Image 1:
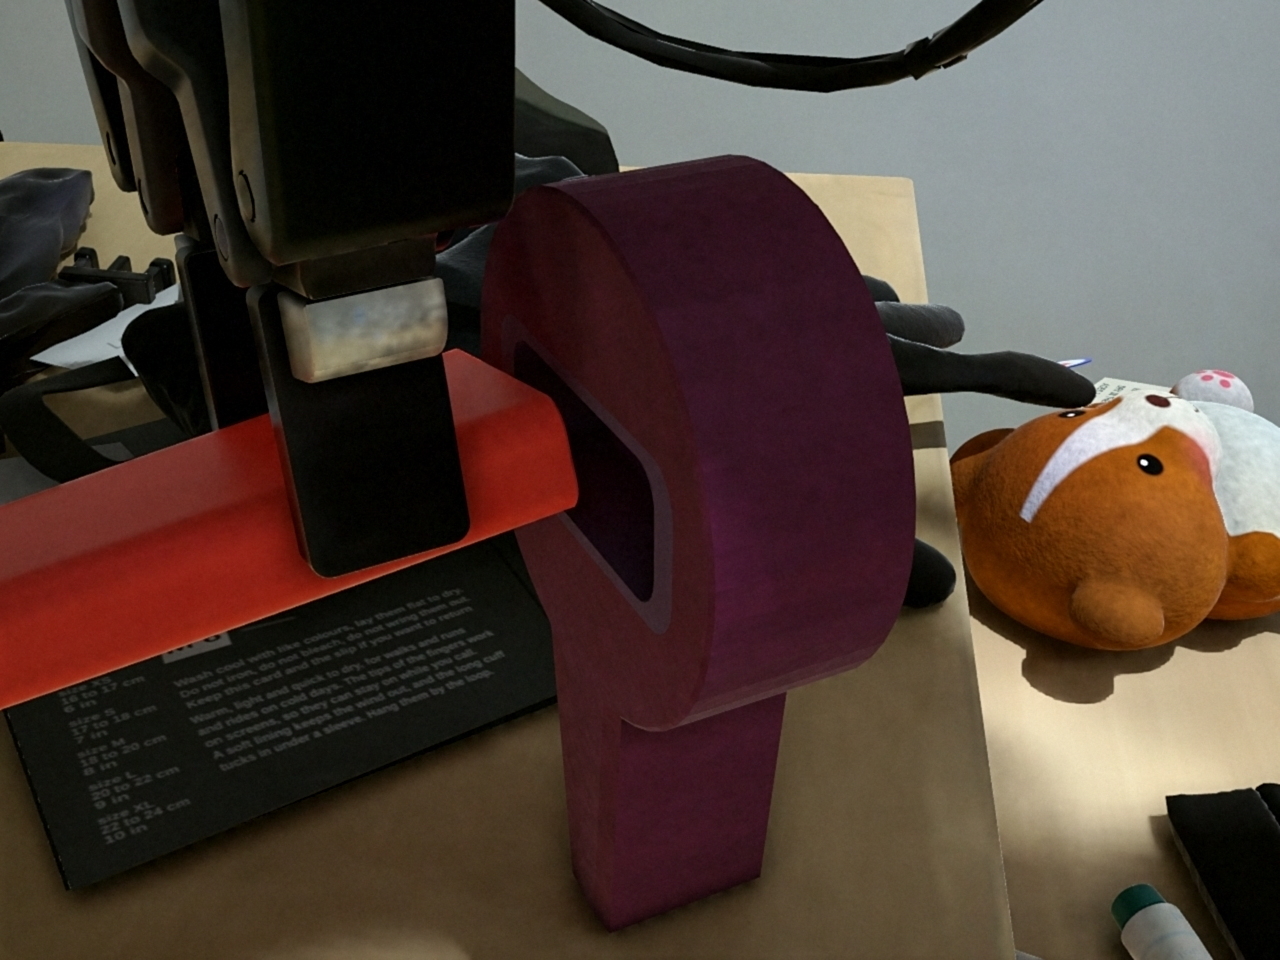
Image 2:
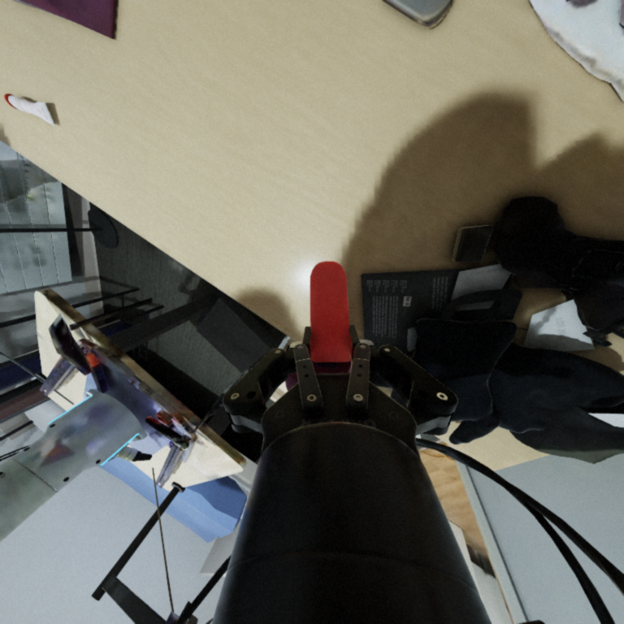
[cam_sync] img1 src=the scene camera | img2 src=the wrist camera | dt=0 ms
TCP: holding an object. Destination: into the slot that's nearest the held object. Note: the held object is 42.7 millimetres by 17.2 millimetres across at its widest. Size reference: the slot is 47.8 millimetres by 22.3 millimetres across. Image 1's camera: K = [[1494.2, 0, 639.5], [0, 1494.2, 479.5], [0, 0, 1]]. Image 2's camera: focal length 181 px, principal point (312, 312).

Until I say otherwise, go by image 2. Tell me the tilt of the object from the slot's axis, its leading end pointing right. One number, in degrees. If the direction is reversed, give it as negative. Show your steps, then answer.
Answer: Leading end at (330, 357)
50 mm back along its center line: (329, 316)
If it were straight, that would be at (331, 318)
The difference has a component of 1.1 px left
At about 0.97 px/mm, that's 1.1 / 0.97 = 1.1 mm
Its back end leans asin(1.1 / 50) = 1° that way, so its leading end points right
Answer: 1
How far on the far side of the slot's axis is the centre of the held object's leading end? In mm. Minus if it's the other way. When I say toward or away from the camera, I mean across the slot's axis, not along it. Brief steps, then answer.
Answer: Image 2: leading end at (330, 357), slot at (316, 358)
Image 1: leading end at (514, 422), slot at (578, 464)
Let g be the gap along the axis, d the offset away from image 2's camera, and s the offset to the right in image 2
s ≈ 16.2 mm
In image 2 it looks -0.1 mm out along the axis: 0.78 g + 0.63 d - 0.03 s = -0.1
In image 1 it looks -8.4 mm across the axis (down is positive): 0.95 d - 0.32 s = -8.4
Solving: g = 3.2 mm, d = -3.4 mm
Answer: -3.4
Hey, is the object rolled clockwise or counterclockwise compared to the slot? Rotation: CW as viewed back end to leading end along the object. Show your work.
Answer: Across its leading end, its midline runs from (312, 358) to (350, 357)
Matched to the slot, that would run from (312, 355) to (350, 360)
So it's rolled about 13° counterclockwise
Answer: Counterclockwise
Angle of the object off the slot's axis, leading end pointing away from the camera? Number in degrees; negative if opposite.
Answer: -6
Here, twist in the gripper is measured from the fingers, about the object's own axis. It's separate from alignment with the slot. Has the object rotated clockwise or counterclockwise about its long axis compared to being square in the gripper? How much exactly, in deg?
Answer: Clockwise, 1°
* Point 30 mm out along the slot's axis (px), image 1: (375, 513)
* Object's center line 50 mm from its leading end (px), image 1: (185, 533)
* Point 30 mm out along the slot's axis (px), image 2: (315, 336)
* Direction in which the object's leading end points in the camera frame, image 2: [0.06, 0.94, 0.32]
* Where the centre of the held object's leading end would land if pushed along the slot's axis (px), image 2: (330, 360)
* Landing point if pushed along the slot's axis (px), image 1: (533, 418)
